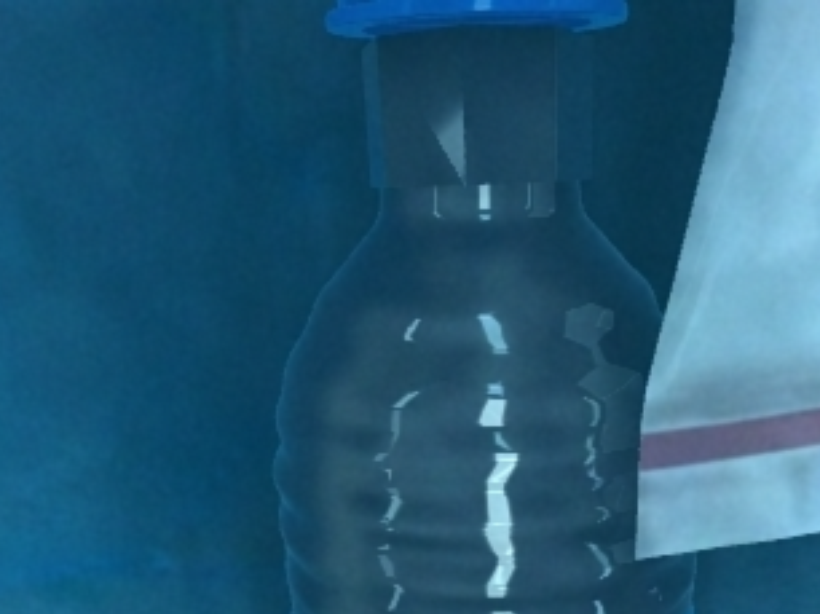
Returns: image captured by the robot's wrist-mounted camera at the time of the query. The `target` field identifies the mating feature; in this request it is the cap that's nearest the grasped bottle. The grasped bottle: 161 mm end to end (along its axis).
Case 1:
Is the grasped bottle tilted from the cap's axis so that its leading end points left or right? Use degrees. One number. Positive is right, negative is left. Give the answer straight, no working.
0
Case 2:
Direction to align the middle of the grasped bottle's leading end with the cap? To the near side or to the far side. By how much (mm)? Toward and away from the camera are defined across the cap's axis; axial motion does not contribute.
Hard to tell from this view: somewhere between 9 mm to the near side and 5 mm to the far side. I'd look again from closer, or from another side.
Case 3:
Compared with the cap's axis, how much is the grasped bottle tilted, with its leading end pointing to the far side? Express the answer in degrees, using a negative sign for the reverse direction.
4
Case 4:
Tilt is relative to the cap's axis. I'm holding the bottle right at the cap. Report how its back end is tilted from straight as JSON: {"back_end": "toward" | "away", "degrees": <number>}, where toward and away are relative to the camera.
{"back_end": "toward", "degrees": 4}
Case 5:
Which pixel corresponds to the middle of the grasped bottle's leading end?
x=475, y=43
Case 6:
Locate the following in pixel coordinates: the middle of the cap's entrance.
x=476, y=27
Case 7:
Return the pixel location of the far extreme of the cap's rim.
x=476, y=36
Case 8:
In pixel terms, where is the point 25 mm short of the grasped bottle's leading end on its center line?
x=482, y=272
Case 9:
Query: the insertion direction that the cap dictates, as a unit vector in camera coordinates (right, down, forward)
[-0.03, -0.91, -0.42]
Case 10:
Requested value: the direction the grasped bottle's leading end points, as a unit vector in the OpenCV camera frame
[-0.03, -0.93, -0.36]
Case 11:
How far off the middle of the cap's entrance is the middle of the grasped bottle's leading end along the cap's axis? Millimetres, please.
1 mm
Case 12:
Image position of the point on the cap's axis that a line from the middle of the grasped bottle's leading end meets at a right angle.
x=476, y=41
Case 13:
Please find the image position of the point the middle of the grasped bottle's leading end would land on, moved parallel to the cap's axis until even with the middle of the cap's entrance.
x=475, y=29
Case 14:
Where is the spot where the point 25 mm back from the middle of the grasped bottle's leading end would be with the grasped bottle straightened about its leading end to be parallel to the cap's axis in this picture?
x=481, y=270
